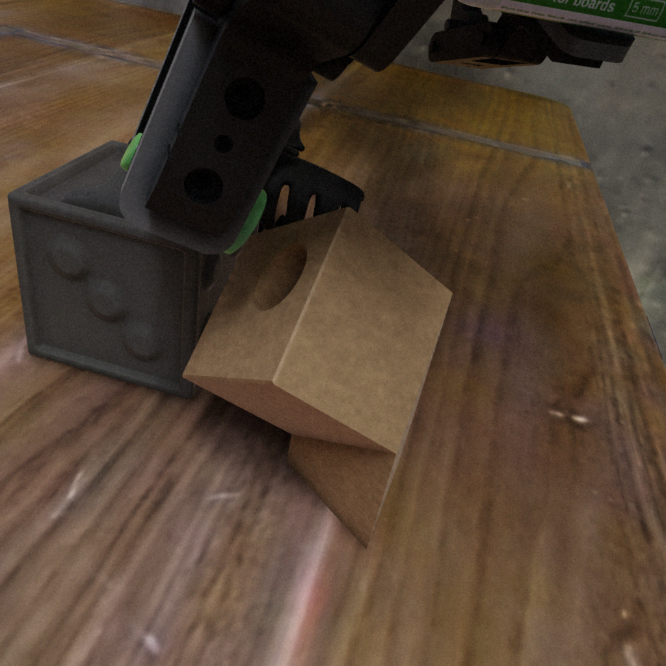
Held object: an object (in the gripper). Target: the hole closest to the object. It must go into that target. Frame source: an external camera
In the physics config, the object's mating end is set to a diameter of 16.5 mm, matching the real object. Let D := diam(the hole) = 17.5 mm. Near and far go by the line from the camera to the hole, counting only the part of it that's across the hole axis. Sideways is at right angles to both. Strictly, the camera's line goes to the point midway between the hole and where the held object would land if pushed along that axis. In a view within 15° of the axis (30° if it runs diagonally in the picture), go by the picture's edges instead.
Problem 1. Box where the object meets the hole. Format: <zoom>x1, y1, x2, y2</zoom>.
<zoom>50, 90, 340, 380</zoom>
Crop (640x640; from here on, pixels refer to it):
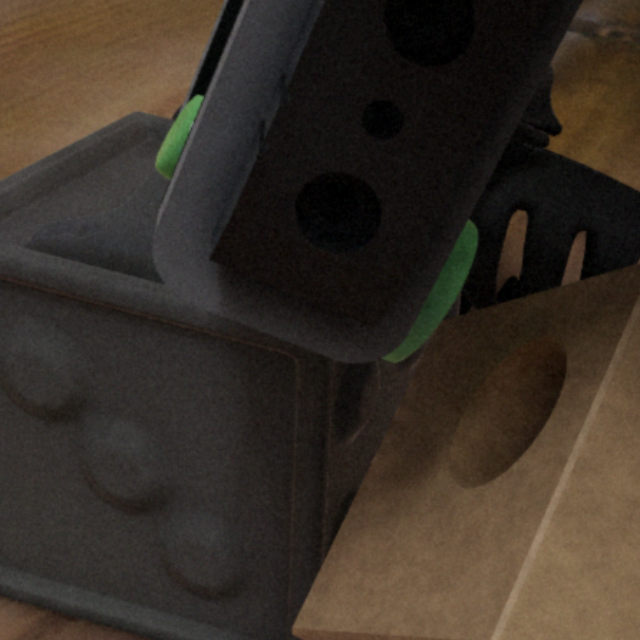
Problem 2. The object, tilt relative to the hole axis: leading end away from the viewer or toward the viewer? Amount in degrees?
3 deg toward
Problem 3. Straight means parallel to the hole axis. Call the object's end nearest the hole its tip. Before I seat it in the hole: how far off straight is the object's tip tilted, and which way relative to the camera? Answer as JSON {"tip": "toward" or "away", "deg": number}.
{"tip": "toward", "deg": 3}
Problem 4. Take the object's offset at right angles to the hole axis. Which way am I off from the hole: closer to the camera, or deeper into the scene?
Deeper into the scene.
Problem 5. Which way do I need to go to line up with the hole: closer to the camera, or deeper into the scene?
Closer to the camera.
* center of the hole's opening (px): (506, 411)
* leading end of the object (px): (431, 292)
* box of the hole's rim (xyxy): [449, 336, 567, 488]
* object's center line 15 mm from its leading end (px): (295, 206)
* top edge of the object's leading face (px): (474, 222)
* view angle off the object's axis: 73 deg
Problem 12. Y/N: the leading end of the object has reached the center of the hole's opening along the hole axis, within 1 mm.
no
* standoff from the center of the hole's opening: 12 mm
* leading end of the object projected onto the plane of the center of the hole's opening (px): (523, 360)
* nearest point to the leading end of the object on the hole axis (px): (410, 345)
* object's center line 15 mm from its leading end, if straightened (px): (302, 199)
